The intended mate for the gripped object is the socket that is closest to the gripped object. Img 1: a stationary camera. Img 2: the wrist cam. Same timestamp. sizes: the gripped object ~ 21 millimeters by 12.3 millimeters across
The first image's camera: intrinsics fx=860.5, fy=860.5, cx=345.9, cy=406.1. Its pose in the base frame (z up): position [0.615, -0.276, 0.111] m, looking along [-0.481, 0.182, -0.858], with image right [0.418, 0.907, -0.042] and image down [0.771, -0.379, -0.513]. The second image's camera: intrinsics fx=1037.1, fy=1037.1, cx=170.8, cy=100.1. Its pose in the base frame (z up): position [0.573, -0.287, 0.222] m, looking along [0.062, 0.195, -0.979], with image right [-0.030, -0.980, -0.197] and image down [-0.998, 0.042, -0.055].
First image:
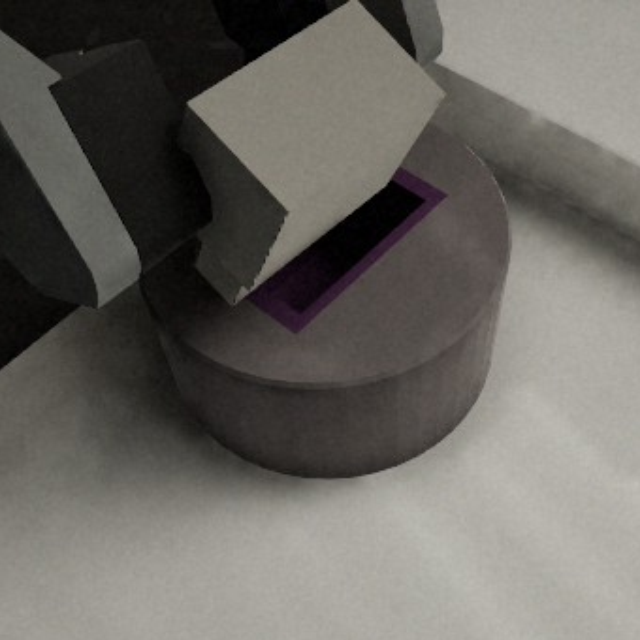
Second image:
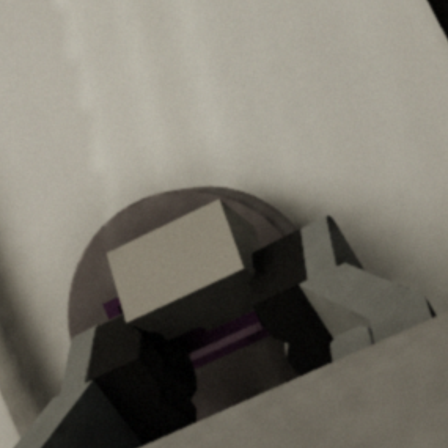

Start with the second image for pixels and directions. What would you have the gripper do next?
Swing the gripped object's tail end 14° right and 19° down in the image, pivoting on its leading end. Shift the gripped object 9.2 mm left and 5.2 mm down in the image. Then slide it straight in.
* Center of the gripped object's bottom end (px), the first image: [259, 239]
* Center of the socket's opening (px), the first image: [321, 226]
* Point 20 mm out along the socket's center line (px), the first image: [308, 95]
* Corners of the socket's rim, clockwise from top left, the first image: [213, 252], [339, 149], [426, 200], [300, 314]
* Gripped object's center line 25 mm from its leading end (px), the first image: [321, 104]
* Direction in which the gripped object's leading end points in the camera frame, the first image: [-0.31, 0.30, 0.90]
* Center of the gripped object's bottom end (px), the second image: [232, 295]
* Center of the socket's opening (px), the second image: [189, 317]
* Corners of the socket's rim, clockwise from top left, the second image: [117, 306], [228, 254], [263, 328], [150, 379]
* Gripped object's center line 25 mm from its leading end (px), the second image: [175, 261]
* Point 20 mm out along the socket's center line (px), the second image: [167, 335]
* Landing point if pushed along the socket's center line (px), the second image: [238, 290]
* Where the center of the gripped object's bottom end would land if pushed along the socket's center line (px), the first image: [267, 279]

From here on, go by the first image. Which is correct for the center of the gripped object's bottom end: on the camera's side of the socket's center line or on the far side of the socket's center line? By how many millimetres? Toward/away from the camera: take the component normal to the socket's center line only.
Camera's side, 7.4 mm

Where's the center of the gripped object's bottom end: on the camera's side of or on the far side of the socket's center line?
Camera's side
